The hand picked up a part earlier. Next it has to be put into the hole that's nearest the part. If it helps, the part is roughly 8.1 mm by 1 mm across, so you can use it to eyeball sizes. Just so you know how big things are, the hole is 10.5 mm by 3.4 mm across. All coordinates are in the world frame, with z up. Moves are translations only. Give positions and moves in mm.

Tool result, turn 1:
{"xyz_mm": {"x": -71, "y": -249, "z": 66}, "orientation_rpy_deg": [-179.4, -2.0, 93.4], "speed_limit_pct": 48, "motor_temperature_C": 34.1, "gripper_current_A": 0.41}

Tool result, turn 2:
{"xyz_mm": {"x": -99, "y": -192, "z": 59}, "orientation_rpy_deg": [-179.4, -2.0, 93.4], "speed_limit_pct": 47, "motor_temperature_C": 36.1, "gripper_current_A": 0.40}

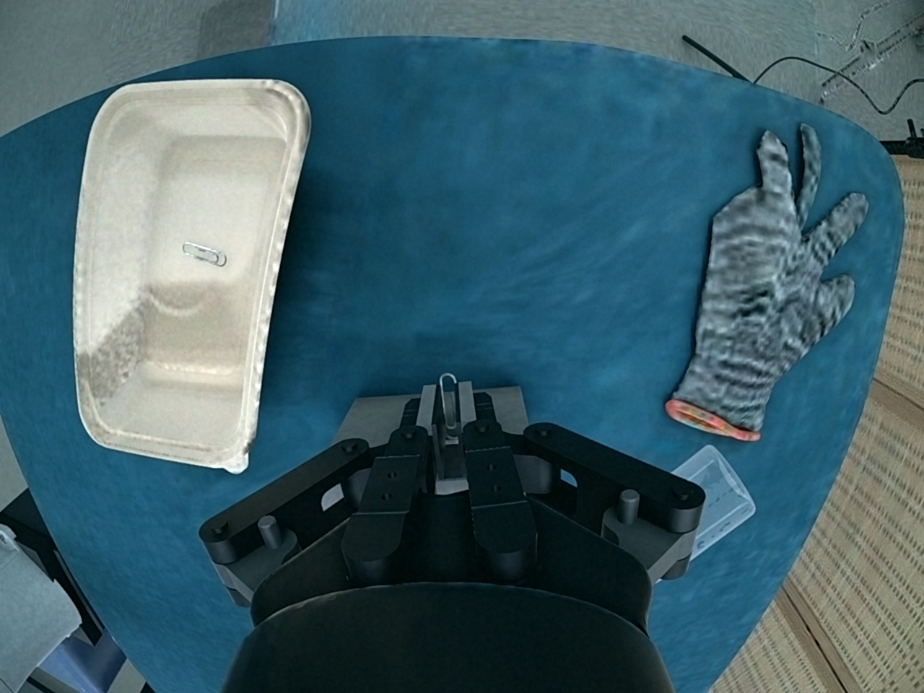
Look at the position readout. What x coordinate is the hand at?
-99

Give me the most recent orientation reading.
[-179.4, -2.0, 93.4]

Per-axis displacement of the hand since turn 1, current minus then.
{"x": -28, "y": 57, "z": -7}
